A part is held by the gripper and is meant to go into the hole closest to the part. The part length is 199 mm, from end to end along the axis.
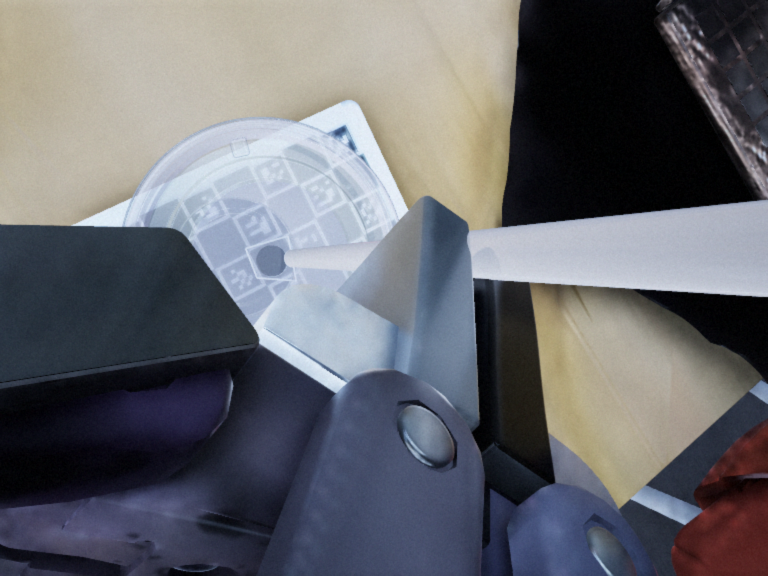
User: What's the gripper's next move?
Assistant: Move the part 2.7 mm to the left. Then slide it straight in.
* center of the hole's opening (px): (276, 259)
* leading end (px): (293, 258)
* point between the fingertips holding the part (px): (424, 287)
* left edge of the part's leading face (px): (283, 258)
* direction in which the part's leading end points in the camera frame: [-0.28, -0.04, 0.96]
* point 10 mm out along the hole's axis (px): (280, 260)
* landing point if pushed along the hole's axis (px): (283, 258)
